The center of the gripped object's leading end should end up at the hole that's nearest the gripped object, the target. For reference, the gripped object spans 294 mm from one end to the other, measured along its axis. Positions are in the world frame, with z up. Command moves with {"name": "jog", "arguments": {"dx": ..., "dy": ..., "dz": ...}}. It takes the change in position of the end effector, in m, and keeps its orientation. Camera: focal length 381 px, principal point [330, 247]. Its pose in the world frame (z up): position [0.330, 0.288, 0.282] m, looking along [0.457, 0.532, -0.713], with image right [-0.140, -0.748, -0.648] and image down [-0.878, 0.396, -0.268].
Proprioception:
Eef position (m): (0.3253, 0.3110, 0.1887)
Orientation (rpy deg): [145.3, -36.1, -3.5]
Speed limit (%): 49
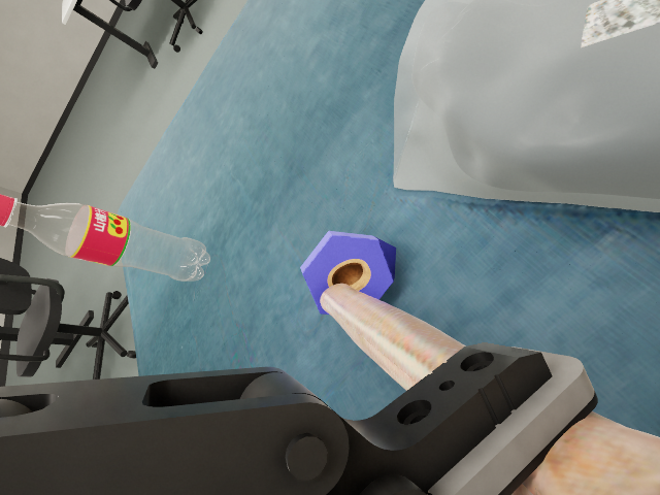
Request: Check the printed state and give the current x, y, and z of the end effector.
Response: (0.3253, 0.3110, 0.1887)
